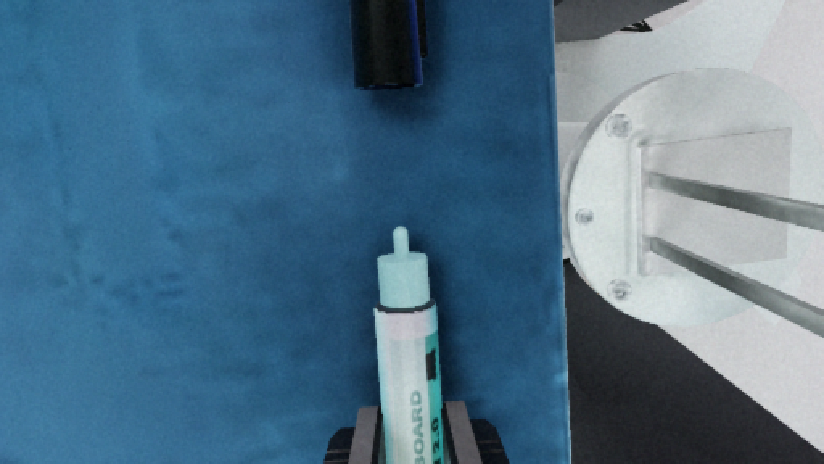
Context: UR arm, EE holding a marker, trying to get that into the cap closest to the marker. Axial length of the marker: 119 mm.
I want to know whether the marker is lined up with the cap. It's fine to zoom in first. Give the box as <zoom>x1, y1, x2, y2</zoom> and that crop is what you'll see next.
<zoom>240, 0, 700, 460</zoom>
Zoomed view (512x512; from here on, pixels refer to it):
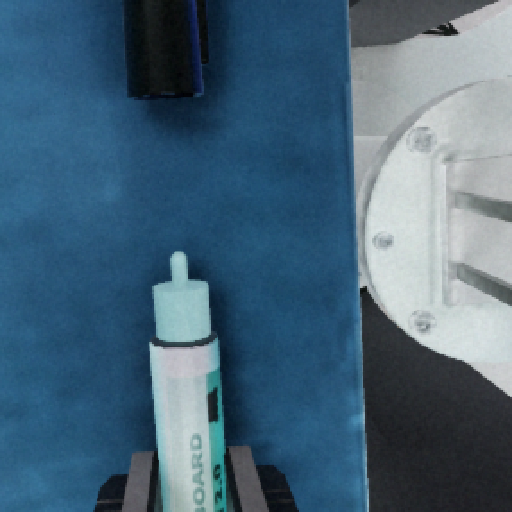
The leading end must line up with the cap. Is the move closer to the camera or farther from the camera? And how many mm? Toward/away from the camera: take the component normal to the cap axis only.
Can't tell exactly from this view: somewhere between 19.0 mm closer and 3.0 mm farther. I'd look again from closer, or from another side.
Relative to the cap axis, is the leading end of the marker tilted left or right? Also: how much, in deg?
0°
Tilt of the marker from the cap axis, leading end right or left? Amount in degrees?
0°
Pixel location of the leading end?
[178, 251]
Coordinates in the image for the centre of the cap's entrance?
[165, 96]
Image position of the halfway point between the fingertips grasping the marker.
[194, 500]
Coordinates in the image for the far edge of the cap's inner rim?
[165, 98]
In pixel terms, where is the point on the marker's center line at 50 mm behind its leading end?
[192, 458]
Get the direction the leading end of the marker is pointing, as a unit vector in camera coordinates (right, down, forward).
[-0.06, -0.99, -0.15]
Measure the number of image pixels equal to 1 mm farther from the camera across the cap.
0.3
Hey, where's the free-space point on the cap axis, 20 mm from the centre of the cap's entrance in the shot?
[172, 191]
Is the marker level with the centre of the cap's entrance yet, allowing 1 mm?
no
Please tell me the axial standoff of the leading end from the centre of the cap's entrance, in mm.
33.5 mm
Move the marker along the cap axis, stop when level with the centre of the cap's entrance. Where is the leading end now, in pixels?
[167, 96]
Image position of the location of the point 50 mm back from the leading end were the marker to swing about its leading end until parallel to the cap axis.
[193, 451]
